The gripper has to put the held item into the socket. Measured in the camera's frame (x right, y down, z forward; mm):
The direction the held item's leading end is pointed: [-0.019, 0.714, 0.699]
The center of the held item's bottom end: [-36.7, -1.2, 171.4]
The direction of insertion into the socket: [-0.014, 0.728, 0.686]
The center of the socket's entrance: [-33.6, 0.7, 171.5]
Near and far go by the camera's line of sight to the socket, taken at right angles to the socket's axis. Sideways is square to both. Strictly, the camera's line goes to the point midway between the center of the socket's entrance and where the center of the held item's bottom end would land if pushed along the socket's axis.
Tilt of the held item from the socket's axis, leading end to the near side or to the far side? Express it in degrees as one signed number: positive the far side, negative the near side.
1.1
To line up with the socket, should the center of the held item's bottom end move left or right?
Right
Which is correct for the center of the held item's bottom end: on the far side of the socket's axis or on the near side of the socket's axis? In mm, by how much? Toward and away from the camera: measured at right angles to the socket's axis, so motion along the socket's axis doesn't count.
2.0 mm to the far side
